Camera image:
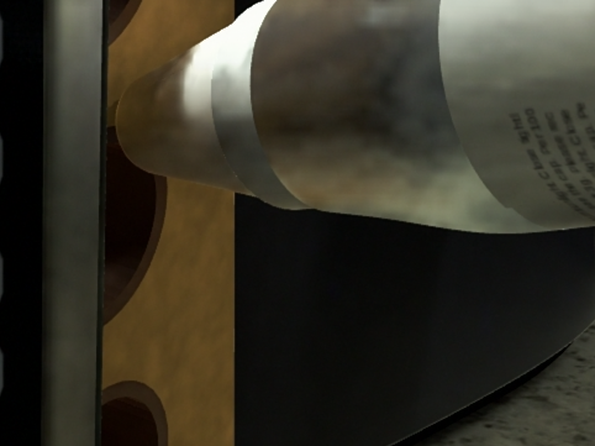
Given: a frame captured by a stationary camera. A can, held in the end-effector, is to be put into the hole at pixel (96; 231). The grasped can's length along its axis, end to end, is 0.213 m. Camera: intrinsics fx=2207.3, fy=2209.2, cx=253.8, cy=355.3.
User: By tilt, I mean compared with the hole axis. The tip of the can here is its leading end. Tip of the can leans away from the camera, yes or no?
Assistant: Yes

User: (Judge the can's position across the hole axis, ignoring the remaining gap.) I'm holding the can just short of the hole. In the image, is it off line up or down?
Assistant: up

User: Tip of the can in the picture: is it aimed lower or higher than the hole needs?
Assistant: lower

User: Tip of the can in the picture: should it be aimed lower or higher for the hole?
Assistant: higher
